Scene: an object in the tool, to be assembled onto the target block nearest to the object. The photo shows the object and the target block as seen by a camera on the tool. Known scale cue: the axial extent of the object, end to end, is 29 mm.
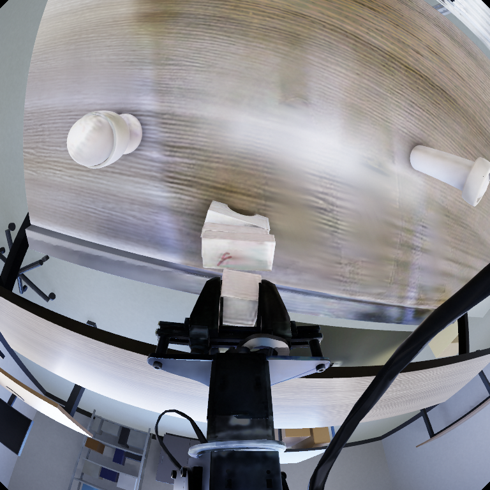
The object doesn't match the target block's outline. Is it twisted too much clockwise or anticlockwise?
clockwise

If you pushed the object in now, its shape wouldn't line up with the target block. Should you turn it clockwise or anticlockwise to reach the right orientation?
Turn it anticlockwise.

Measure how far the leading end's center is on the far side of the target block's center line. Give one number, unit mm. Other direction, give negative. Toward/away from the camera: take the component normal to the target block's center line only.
13.0

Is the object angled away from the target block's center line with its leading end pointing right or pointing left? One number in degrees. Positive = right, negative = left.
-2

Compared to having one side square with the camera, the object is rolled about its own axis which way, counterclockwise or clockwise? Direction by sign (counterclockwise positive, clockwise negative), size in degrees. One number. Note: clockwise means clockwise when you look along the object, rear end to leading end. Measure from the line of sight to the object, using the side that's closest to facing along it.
-10

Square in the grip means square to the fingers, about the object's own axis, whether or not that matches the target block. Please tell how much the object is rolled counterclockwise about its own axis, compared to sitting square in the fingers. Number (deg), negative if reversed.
-9

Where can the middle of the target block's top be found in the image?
(237, 255)

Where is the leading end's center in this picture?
(238, 285)

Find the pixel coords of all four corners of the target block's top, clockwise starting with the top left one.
(201, 238), (275, 242), (271, 272), (202, 268)

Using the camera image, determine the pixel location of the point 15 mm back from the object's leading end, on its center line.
(238, 298)

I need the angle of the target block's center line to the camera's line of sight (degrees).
32°

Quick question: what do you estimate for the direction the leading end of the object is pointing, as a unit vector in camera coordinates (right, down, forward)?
[-0.01, -0.51, 0.86]

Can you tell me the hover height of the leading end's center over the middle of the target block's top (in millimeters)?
22.6 mm

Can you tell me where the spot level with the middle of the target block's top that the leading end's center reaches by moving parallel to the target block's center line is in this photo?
(239, 268)

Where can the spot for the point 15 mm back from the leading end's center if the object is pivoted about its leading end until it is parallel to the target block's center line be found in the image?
(238, 298)

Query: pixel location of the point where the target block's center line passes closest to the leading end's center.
(236, 271)
